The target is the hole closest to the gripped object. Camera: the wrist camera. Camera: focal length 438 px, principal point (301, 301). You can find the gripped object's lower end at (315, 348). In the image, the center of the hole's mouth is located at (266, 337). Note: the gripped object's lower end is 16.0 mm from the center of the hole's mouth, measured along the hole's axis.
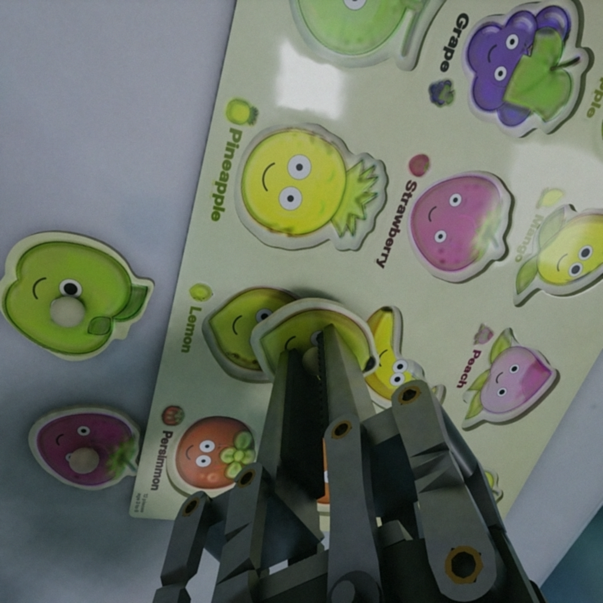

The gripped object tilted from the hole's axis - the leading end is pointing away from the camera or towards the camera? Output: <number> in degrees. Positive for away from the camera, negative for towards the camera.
-3
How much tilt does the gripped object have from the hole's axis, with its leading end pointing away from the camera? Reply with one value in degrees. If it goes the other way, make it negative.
-3
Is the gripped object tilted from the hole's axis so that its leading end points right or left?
right
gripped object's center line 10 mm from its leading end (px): (317, 361)
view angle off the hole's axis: 28 deg
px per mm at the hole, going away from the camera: 1.9
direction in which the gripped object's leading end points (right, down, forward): [-0.04, -0.47, 0.88]
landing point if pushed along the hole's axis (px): (309, 331)
